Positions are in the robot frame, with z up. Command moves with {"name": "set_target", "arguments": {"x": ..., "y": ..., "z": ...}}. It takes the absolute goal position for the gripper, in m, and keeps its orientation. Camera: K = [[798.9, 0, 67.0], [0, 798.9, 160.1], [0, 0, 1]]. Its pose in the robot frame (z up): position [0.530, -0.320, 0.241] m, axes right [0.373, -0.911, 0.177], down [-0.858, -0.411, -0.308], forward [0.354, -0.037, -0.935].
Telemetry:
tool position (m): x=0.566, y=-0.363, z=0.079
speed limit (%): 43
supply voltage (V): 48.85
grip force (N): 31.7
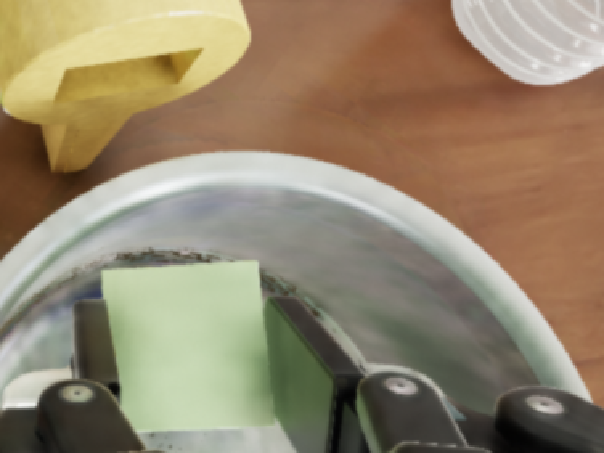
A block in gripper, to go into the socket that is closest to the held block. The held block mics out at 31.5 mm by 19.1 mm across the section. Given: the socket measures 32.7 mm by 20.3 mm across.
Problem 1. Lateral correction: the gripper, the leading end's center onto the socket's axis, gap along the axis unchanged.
{"name": "set_target", "arguments": {"x": 0.567, "y": -0.364, "z": 0.077}}
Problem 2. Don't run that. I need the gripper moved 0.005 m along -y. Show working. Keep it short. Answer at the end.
Now at x=0.566, y=-0.363, z=0.079
Move by x=0.000, y=-0.005, z=0.000
x: 0.566 + 0.000 = 0.566
y: -0.363 - 0.005 = -0.368
z: 0.079 + 0.000 = 0.079
Answer: {"name": "set_target", "arguments": {"x": 0.566, "y": -0.368, "z": 0.079}}
